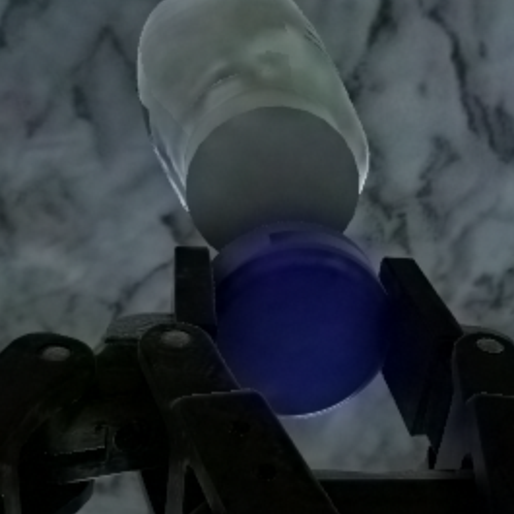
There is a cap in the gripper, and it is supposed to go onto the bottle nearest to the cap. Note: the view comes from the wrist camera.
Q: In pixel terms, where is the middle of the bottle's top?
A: (273, 190)
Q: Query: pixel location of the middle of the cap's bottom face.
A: (287, 303)
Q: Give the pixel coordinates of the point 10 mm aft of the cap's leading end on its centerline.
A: (294, 326)
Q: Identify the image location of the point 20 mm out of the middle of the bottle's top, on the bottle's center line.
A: (284, 227)
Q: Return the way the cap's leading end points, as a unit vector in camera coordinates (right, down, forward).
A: [0.00, -0.44, 0.90]
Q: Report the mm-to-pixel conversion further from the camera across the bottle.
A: 4.5
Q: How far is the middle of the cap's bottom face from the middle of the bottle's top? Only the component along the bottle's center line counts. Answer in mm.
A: 2.8 mm
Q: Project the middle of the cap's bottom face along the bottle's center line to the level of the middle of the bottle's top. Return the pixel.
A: (286, 297)
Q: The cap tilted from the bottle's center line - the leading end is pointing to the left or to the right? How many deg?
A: 1° left
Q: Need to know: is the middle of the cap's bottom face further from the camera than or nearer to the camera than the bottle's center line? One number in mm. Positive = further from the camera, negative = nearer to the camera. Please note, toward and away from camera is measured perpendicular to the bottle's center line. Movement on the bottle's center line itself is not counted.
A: 25.1
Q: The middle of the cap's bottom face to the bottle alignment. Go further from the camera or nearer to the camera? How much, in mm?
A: 25.1 mm nearer
